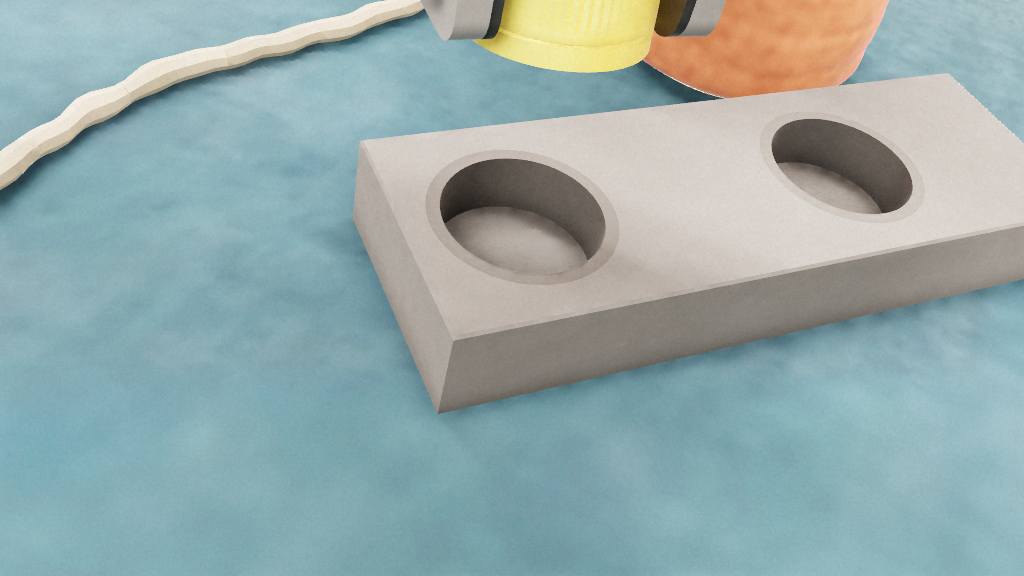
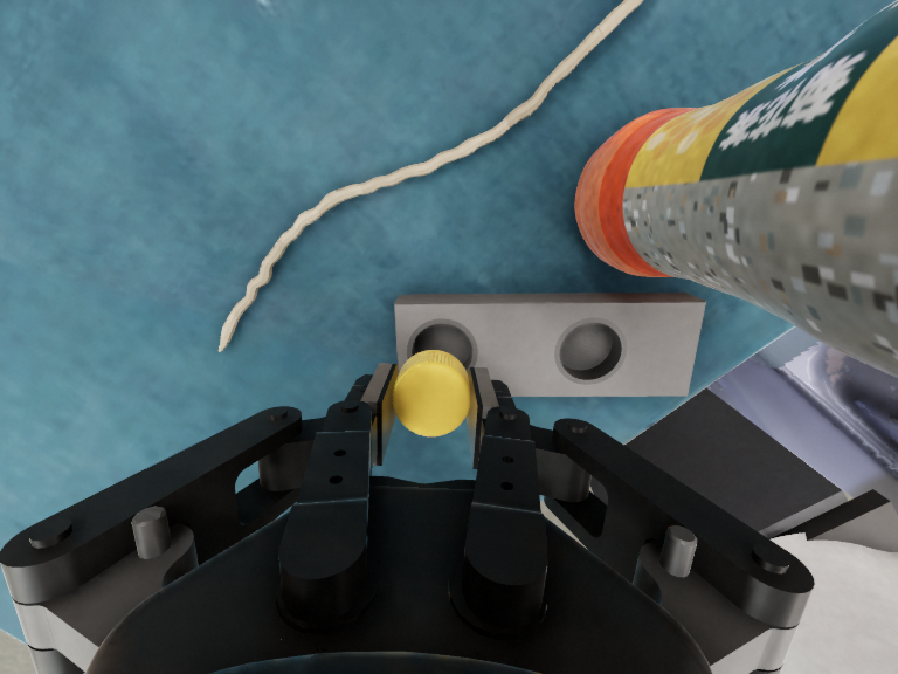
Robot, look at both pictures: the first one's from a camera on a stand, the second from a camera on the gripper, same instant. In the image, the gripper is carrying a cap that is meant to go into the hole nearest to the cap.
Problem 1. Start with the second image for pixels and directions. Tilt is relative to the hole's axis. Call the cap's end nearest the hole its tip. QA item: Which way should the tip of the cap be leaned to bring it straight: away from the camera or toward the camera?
The tip should be leaned 10° toward the camera.
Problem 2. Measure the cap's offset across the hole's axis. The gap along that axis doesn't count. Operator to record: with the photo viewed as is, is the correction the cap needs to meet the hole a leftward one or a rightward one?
Rightward
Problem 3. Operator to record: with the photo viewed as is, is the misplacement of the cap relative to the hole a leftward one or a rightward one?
Leftward
